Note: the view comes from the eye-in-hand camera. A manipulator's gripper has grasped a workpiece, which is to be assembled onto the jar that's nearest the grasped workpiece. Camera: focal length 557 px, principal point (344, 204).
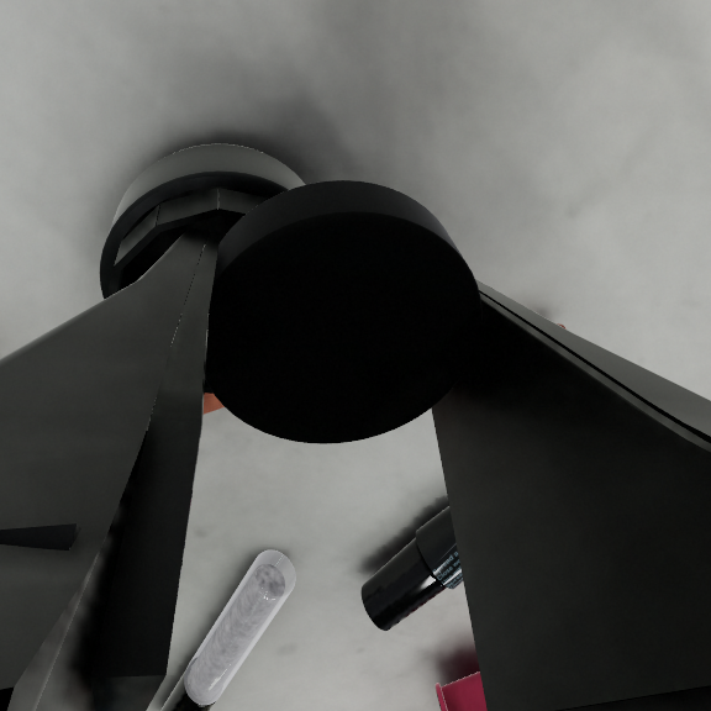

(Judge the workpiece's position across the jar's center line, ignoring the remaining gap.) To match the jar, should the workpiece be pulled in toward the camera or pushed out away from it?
Pushed out

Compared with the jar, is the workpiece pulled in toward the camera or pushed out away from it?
Pulled in

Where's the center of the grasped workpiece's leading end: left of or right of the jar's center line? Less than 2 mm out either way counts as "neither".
right

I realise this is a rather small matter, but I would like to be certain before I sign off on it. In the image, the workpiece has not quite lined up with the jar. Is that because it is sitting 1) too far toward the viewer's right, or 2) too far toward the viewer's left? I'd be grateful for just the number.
1

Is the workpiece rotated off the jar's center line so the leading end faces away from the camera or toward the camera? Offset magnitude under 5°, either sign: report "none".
none

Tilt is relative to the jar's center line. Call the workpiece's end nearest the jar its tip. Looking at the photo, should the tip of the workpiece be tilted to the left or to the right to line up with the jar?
To the left.

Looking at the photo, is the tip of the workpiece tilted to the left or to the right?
To the right.
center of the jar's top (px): (222, 309)
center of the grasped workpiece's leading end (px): (334, 296)
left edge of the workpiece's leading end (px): (205, 316)
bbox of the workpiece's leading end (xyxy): [202, 179, 459, 393]
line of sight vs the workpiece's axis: 36.4°
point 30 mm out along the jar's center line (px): (224, 436)
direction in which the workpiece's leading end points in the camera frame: [-0.14, -0.44, 0.89]
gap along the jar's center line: 4 mm
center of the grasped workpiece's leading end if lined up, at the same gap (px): (222, 323)
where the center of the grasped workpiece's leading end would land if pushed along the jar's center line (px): (330, 284)
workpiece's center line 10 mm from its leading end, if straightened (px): (345, 330)
